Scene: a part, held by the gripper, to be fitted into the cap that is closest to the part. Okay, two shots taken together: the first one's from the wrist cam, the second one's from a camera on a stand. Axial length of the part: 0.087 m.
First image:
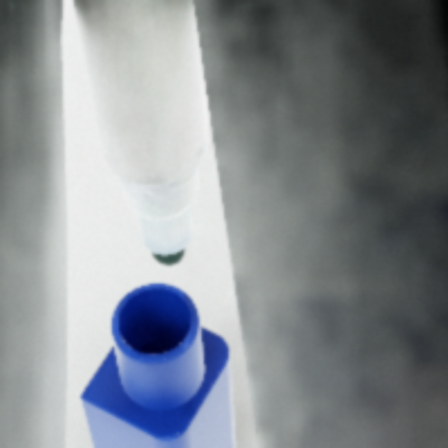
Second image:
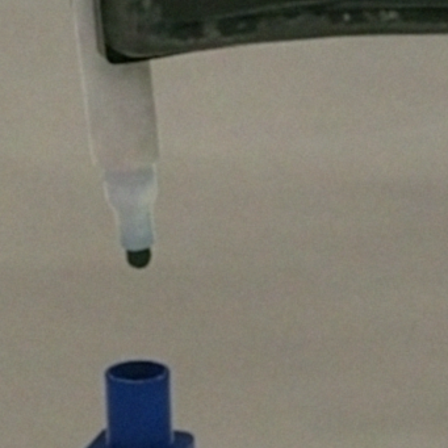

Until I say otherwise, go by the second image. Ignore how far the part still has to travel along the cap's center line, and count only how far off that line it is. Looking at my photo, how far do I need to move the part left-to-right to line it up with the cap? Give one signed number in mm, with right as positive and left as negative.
-1 mm
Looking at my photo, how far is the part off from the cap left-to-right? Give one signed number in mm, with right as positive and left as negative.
+1 mm
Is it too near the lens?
No
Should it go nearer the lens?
Yes
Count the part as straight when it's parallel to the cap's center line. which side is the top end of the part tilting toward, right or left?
left
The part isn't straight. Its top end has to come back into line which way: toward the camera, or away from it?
away
